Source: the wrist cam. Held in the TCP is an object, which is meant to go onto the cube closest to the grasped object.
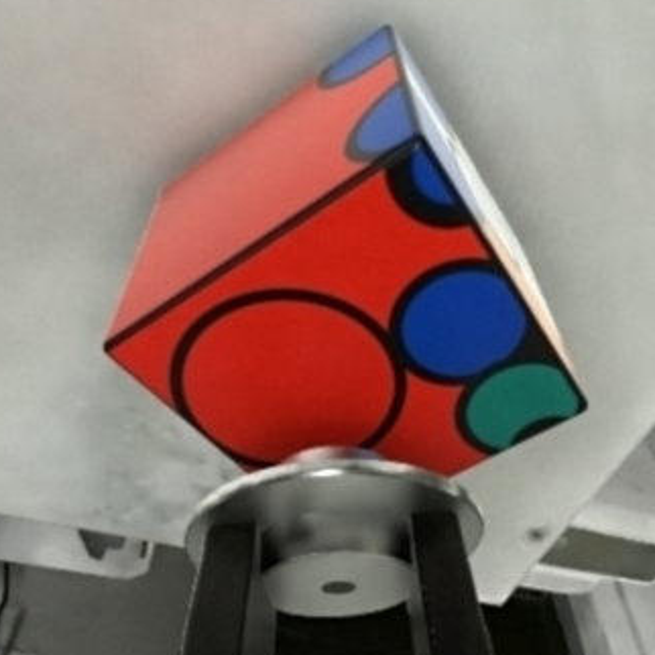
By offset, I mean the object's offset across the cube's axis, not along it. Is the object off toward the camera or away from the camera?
away from the camera
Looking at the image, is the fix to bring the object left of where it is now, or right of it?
The fix is to bring it right.
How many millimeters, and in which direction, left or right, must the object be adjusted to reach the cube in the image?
5.0 mm, right
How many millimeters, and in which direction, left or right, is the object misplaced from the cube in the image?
5.0 mm, left
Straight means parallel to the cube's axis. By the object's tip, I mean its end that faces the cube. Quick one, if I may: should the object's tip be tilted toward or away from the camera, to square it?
Away
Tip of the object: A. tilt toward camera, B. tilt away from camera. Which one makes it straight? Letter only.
B
